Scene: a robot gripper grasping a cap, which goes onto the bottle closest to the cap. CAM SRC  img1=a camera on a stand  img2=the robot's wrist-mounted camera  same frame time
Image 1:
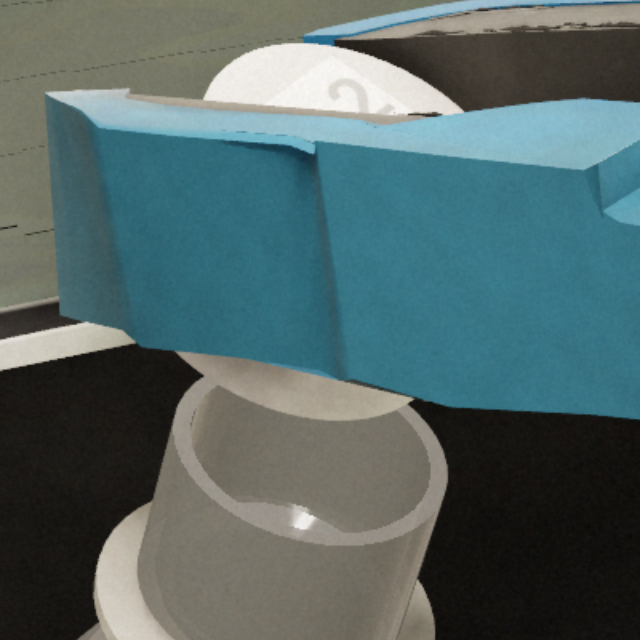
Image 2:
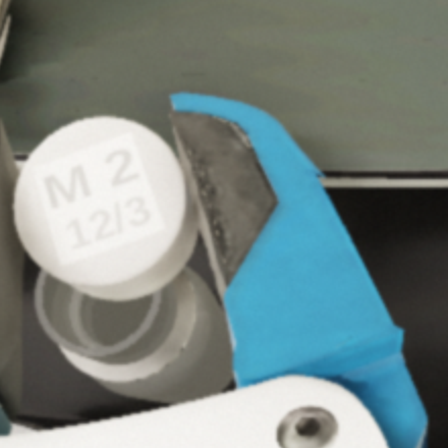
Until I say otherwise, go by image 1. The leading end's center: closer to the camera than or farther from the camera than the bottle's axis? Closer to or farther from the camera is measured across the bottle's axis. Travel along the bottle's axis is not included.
farther
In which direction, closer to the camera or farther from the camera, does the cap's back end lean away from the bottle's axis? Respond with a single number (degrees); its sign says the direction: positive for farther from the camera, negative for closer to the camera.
-1
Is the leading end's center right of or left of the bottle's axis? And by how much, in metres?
left, 0.008 m
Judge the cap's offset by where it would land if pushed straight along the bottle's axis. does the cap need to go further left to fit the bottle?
no
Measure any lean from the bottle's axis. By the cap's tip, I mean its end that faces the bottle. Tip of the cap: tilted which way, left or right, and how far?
8° to the left
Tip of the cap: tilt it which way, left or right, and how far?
8° to the right
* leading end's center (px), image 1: [286, 302]
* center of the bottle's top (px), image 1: [310, 449]
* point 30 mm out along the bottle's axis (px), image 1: [364, 262]
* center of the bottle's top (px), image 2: [96, 292]
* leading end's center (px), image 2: [119, 222]
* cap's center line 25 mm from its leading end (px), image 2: [98, 200]
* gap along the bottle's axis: 0.008 m
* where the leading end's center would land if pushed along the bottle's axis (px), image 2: [127, 231]
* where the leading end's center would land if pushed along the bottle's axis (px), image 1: [272, 351]
